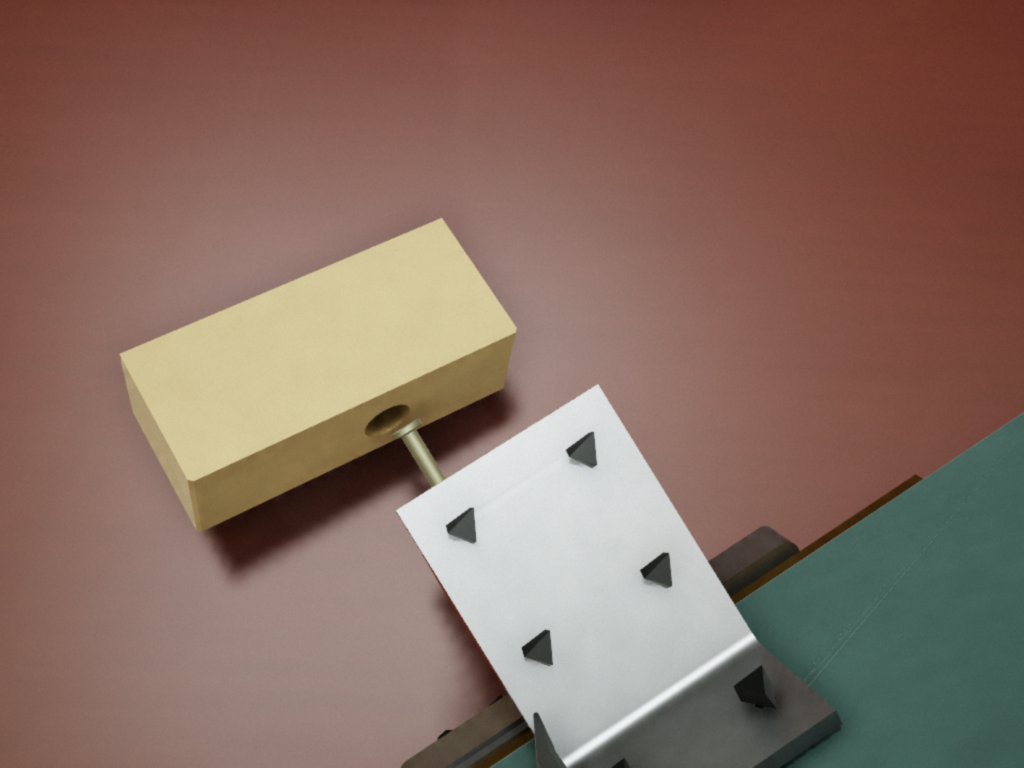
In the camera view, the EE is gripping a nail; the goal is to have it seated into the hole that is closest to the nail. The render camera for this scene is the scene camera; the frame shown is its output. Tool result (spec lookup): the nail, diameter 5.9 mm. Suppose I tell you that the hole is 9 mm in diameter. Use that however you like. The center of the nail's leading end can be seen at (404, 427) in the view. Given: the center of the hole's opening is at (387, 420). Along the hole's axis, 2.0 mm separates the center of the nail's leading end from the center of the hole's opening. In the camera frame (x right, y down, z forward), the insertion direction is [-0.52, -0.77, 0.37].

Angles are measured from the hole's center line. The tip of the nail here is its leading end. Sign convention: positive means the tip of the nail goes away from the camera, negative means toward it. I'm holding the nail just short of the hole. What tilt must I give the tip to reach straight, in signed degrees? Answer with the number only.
25
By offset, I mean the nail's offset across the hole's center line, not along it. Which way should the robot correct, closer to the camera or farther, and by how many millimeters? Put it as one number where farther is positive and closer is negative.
-2 mm
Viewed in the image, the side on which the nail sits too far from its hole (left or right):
Right
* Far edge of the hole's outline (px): (392, 429)
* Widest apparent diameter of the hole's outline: 51 px
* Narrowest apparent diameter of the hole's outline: 20 px
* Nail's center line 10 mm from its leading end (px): (434, 475)
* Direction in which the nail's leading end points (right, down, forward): [-0.52, -0.85, -0.05]
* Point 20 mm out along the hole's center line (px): (443, 512)
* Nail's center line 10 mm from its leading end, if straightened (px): (432, 472)
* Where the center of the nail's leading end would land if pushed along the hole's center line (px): (399, 418)
